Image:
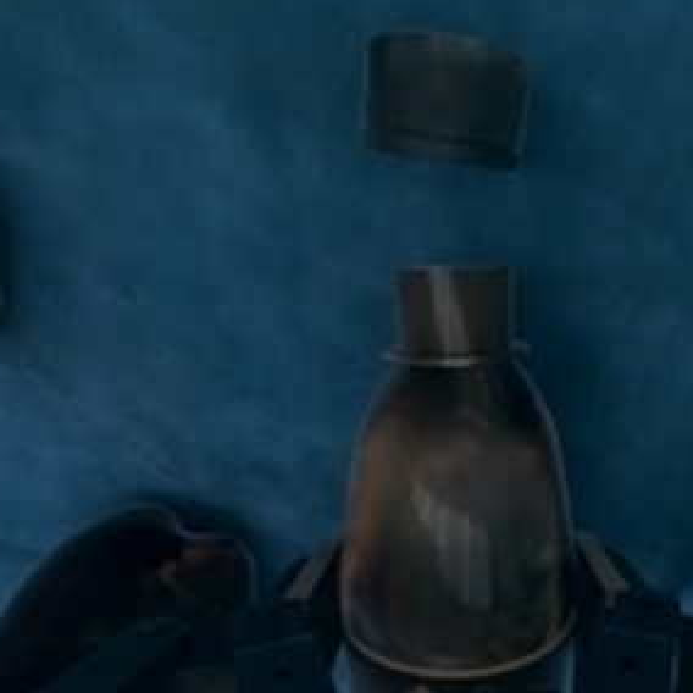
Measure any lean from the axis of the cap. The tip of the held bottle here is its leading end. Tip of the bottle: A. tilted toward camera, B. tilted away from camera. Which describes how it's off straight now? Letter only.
B

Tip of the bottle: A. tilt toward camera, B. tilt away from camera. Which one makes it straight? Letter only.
A

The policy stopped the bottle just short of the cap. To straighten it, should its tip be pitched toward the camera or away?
Its tip should be pitched toward the camera.

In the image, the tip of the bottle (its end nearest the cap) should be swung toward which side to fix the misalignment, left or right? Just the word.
right

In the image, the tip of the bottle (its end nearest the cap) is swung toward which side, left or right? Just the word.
left

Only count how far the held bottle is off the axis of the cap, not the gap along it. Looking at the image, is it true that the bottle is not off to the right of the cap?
No

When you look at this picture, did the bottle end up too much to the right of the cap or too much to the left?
right
